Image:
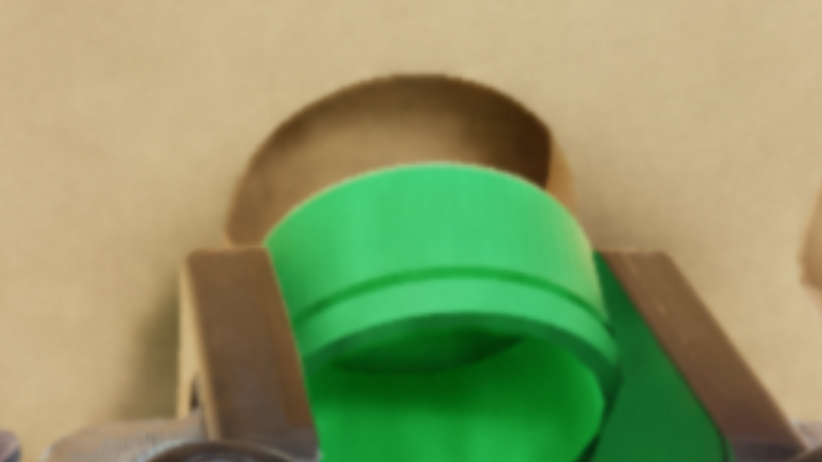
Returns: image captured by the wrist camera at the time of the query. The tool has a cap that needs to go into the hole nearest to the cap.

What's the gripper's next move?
Swing the cap's tail end 6° right and 16° to the near side, pivoting on its leading end. Then guide it straight in.
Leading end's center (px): (413, 267)
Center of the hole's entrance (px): (399, 230)
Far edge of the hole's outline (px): (440, 363)
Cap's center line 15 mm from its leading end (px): (435, 411)
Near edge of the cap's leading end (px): (375, 160)
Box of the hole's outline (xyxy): [225, 74, 576, 371]
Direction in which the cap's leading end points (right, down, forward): [-0.01, -0.77, 0.64]
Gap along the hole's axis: 5.9 mm
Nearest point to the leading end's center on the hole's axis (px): (411, 267)
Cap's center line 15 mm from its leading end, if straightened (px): (445, 371)
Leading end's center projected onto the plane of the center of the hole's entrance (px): (402, 230)
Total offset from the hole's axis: 0.2 mm
